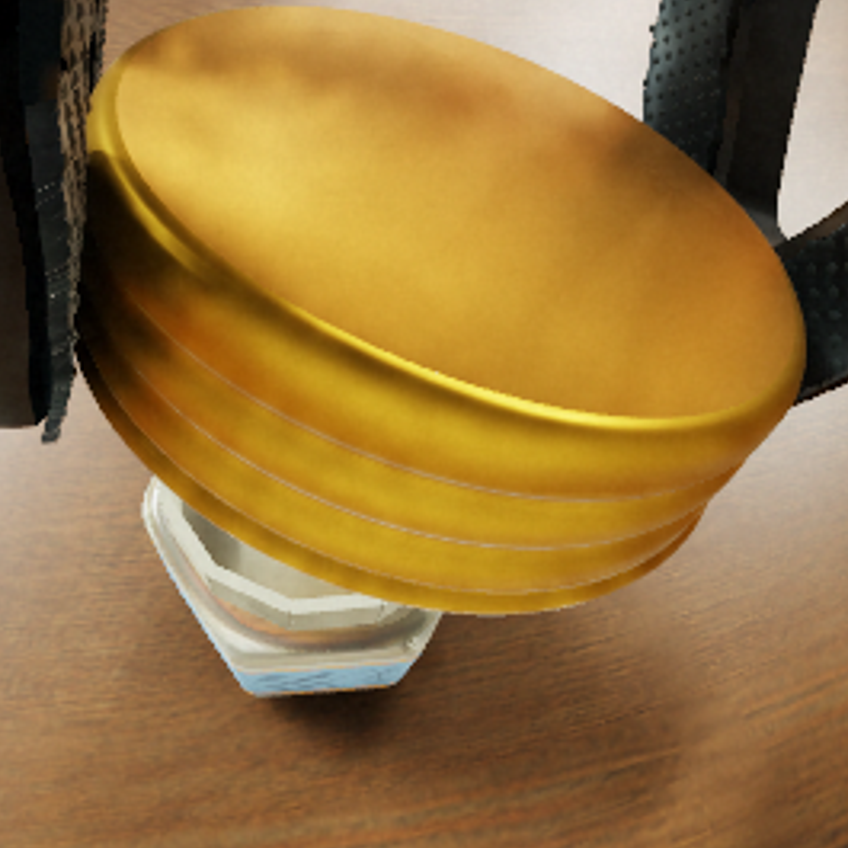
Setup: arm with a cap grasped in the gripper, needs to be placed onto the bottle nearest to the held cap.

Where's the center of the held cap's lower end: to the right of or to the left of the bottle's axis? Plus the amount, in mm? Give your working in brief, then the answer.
Leading end at (416, 310), bottle at (319, 451)
Gap along the axis ≈ 37.3 mm
Pushed straight on, it lands at (368, 524)
Its miss has a component of 57.8 px right
Scale that way ≈ 9.66 px/mm
Offset = 57.8 / 9.66 = 6.0 mm
Final answer: Right, 6.0 mm

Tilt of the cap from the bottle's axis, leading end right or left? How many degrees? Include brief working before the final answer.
Leading end at (416, 310)
10 mm back along its center line: (475, 170)
If it were straight, that would be at (441, 194)
The difference has a component of 34.5 px right
At about 19.36 px/mm, that's 34.5 / 19.36 = 1.8 mm
Its rear end leans asin(1.8 / 10) = 10° that way, so its leading end points left
Final answer: Left, 10°

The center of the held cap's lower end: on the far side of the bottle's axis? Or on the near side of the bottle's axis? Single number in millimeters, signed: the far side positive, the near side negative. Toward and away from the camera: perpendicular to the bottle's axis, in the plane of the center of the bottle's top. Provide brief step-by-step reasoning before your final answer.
Leading end at (416, 310), bottle at (319, 451)
Gap along the axis ≈ 37.3 mm
Pushed straight on, it lands at (368, 524)
Its miss has a component of 65.5 px to the near side
Scale that way ≈ 8.88 px/mm
Offset = 65.5 / 8.88 = 7.4 mm
Final answer: -7.4

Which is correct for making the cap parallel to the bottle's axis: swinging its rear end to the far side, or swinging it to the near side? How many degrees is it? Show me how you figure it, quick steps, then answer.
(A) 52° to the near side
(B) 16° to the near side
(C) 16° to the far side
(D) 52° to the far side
Leading end at (416, 310)
10 mm back along its center line: (475, 170)
If it were straight, that would be at (441, 194)
The difference has a component of 37.4 px to the far side
At about 13.47 px/mm, that's 37.4 / 13.47 = 2.8 mm
Its rear end leans asin(2.8 / 10) = 16° that way, so its leading end points to the near side
Final answer: B
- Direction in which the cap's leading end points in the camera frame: [-0.27, 0.69, 0.67]
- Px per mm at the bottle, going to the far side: 8.6
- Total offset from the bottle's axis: 9.5 mm
